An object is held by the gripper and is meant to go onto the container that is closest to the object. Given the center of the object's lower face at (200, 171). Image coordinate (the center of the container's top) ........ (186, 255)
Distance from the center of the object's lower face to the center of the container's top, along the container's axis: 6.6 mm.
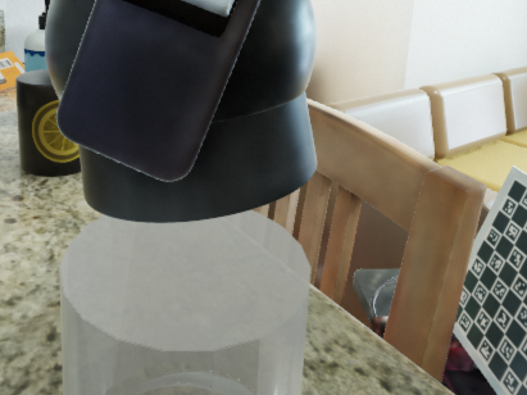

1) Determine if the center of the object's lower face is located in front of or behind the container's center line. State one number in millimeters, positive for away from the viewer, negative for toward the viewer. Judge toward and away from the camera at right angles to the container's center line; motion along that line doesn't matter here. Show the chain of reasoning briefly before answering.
Leading end at (200, 171), container at (186, 255)
Gap along the axis ≈ 6.6 mm
Pushed straight on, it lands at (199, 200)
Its miss has a component of 54.0 px away from the viewer
Scale that way ≈ 2.79 px/mm
Offset = 54.0 / 2.79 = 19.4 mm
Final answer: +19.4
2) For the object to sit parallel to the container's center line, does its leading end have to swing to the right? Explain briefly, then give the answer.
Leading end at (200, 171)
30 mm back along its center line: (180, 29)
If it were straight, that would be at (204, 29)
The difference has a component of 24.8 px to the left
At about 5.01 px/mm, that's 24.8 / 5.01 = 5.0 mm
Its tail end leans asin(5.0 / 30) = 10° that way, so its leading end points to the right
Final answer: No
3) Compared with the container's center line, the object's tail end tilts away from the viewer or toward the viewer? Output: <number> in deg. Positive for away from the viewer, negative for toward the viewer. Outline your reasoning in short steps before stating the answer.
If it were straight, the object would be seen about 66° from end-on
It's seen about 71° from end-on
Its tail end leans 71 - 66 = 5° away from the viewer, so its leading end points toward the viewer
Final answer: +5
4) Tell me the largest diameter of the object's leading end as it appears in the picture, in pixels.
234 px
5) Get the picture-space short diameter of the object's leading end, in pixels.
79 px
